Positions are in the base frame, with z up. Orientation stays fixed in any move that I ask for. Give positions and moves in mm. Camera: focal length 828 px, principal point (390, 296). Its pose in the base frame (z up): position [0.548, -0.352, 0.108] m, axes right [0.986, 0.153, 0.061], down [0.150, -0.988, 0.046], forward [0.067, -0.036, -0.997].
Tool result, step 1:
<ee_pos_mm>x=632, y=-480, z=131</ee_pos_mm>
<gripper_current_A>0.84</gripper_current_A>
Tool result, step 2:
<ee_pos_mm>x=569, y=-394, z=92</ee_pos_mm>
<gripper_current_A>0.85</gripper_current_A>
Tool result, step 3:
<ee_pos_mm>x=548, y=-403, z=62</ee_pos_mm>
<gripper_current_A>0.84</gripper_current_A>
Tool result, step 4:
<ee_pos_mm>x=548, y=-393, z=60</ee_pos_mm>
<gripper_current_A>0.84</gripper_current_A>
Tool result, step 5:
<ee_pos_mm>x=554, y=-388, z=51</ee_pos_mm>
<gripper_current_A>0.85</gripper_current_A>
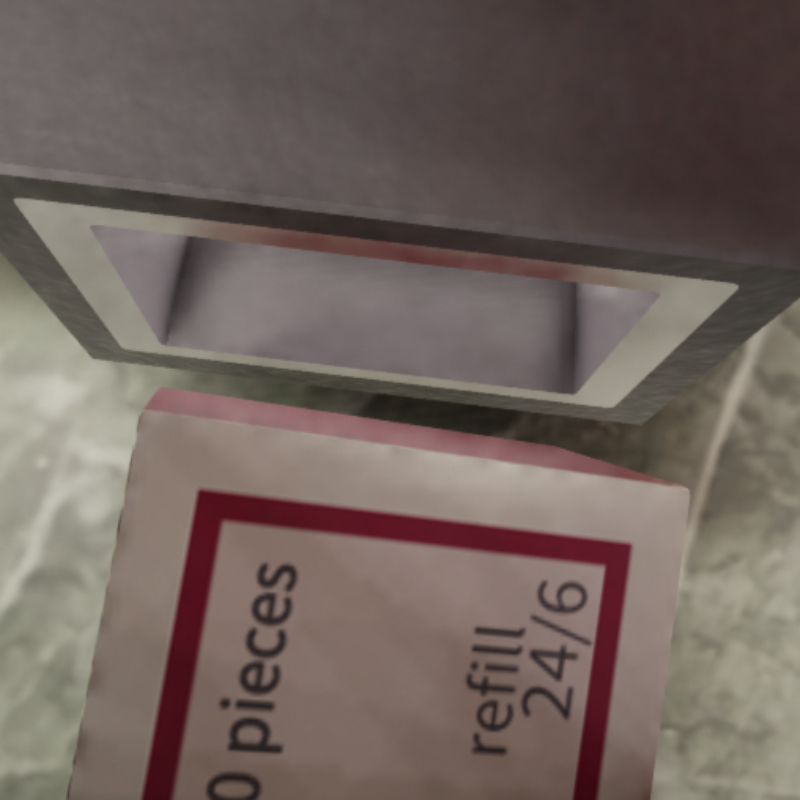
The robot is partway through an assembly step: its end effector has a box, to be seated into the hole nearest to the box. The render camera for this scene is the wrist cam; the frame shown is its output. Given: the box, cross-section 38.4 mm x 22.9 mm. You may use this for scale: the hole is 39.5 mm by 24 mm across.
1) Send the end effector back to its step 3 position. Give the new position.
x=548, y=-403, z=62
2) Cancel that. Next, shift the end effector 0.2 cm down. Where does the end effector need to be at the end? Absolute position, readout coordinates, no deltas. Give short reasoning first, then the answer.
Now at x=554, y=-388, z=51
Move by x=0, y=0, z=-2
x: 554 + 0 = 554
y: -388 + 0 = -388
z: 51 - 2 = 49
Final answer: x=554, y=-388, z=49
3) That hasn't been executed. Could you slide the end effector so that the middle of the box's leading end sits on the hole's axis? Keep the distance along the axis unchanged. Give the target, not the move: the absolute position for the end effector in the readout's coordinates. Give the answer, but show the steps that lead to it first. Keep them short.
Now at x=554, y=-388, z=51
Move by x=-3, y=1, z=1
x: 554 - 3 = 551
y: -388 + 1 = -387
z: 51 + 1 = 52
Final answer: x=551, y=-387, z=52
